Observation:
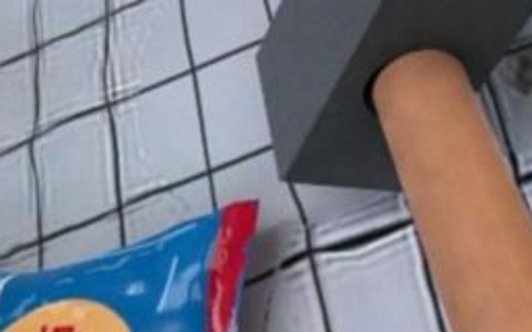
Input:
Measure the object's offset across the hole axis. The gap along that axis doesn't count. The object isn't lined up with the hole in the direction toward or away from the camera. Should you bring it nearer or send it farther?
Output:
Farther

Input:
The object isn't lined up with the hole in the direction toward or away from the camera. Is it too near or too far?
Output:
Too near

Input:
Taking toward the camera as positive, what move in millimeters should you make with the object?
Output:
-2.2 mm

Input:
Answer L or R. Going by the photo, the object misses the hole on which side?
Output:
R

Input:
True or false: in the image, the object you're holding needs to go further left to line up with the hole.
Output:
True
